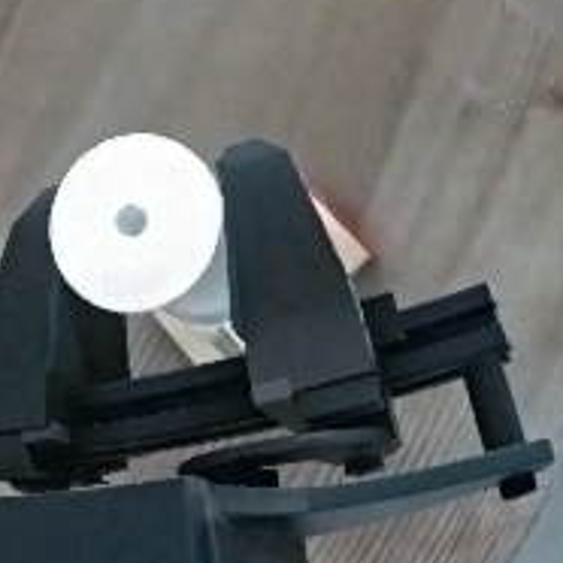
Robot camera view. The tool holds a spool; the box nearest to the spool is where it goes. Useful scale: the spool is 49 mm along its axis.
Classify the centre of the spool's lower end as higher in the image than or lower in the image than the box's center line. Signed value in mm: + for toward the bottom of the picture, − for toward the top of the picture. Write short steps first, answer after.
Leading end at [208, 260], box at [249, 274]
Gap along the axis ≈ 83.9 mm
Pushed straight on, it lands at [283, 263]
Its miss has a component of 11.0 px toward the top of the picture
Scale that way ≈ 2.86 px/mm
Offset = 11.0 / 2.86 = 3.8 mm
Final answer: -3.8

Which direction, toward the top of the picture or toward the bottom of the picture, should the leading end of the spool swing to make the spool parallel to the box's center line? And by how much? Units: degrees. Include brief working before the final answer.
Leading end at [208, 260]
30 mm back along its center line: [167, 239]
If it were straight, that would be at [159, 257]
The difference has a component of 18.1 px toward the top of the picture
At about 5.29 px/mm, that's 18.1 / 5.29 = 3.4 mm
Its tail end leans asin(3.4 / 30) = 7° that way, so its leading end points toward the bottom of the picture
Final answer: up, 7 degrees

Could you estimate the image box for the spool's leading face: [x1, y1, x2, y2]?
[146, 196, 273, 325]
